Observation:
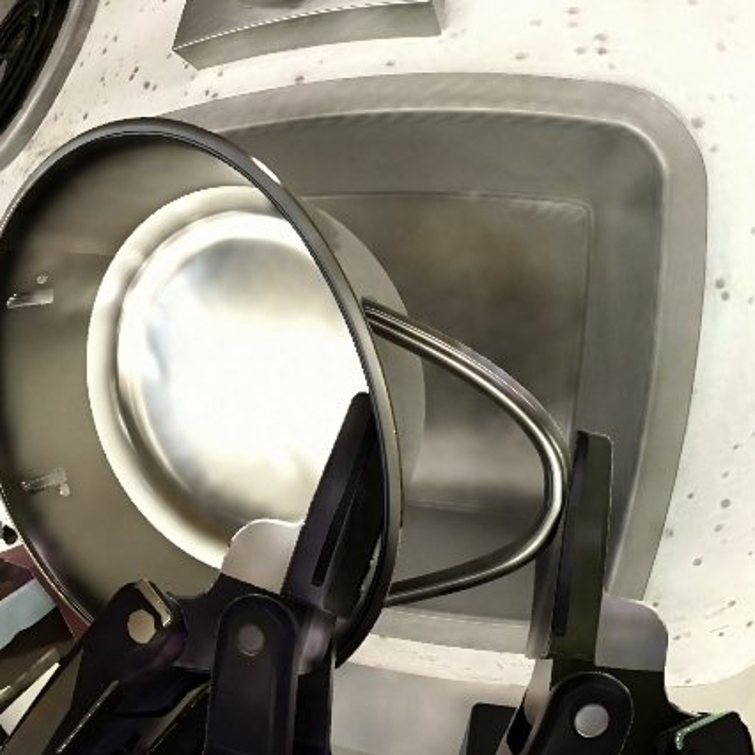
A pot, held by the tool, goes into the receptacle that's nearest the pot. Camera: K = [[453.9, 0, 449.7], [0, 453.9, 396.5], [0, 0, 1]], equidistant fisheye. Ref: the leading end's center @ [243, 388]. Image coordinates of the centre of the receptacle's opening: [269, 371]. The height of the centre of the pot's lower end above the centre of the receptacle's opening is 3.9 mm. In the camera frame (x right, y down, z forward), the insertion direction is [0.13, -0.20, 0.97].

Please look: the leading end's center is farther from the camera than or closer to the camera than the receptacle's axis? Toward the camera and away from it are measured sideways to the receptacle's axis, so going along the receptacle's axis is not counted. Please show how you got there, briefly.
Leading end at [243, 388], receptacle at [269, 371]
Gap along the axis ≈ 3.9 mm
Pushed straight in, it lands at [249, 385]
Its miss has a component of 23.1 px farther from the camera
Scale that way ≈ 2.62 px/mm
Offset = 23.1 / 2.62 = 8.8 mm
So: Farther
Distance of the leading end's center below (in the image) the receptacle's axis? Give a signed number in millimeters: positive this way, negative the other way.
2.4
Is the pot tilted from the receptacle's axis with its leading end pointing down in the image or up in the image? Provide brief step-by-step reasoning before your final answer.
Leading end at [243, 388]
50 mm back along its center line: [130, 436]
If it were straight, that would be at [128, 430]
The difference has a component of 6.3 px down in the image
At about 4.54 px/mm, that's 6.3 / 4.54 = 1.4 mm
Its rear end leans asin(1.4 / 50) = 2° that way, so its leading end points up in the image
So: Up
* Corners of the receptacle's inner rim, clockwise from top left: [69, 173], [666, 133], [597, 628], [86, 520]
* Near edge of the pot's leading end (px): [398, 340]
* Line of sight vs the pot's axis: 35°
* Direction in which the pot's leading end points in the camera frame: [0.12, -0.23, 0.97]
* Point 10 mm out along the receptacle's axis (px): [252, 376]
